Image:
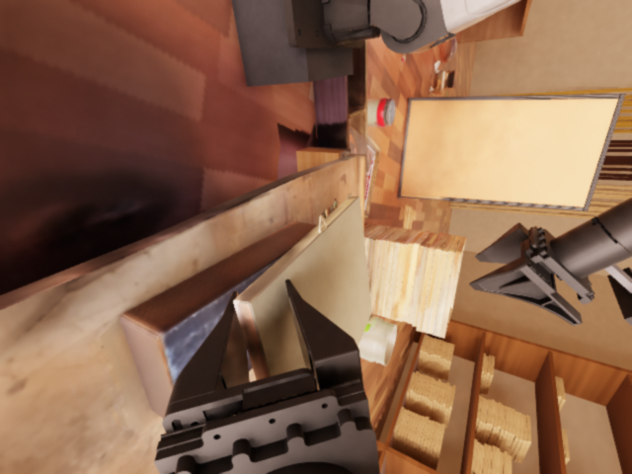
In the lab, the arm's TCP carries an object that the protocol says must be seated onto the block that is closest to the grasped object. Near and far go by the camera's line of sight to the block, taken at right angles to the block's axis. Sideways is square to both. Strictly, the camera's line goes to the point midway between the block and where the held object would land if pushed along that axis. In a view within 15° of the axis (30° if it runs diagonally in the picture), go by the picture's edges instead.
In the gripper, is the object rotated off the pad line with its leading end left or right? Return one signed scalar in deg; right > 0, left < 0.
-55
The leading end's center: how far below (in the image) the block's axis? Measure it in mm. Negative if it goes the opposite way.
-14.6
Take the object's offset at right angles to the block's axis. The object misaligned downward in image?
No
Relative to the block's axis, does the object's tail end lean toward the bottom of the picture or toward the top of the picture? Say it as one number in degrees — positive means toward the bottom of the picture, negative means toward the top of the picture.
-10
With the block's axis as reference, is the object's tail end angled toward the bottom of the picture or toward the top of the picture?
Up
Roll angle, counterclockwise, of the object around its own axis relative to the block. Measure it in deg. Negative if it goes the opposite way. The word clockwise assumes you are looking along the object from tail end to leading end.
1
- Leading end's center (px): (324, 307)
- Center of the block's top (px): (272, 305)
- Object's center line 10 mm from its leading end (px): (333, 308)
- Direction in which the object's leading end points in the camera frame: [-0.91, -0.01, 0.43]
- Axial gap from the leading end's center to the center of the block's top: 53.3 mm
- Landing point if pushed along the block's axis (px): (279, 293)
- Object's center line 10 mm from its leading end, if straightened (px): (333, 310)
